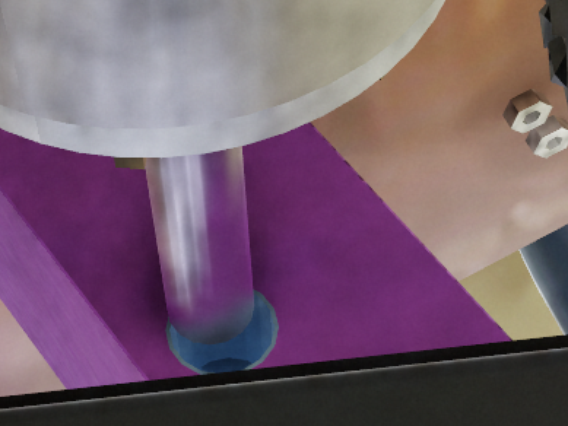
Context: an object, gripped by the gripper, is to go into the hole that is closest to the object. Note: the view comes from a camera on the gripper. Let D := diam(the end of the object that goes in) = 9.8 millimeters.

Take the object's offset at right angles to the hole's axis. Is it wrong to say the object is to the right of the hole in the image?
Yes

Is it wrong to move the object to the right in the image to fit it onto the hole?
No

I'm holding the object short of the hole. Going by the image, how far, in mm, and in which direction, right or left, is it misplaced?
1.0 mm, left

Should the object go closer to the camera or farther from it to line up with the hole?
Closer
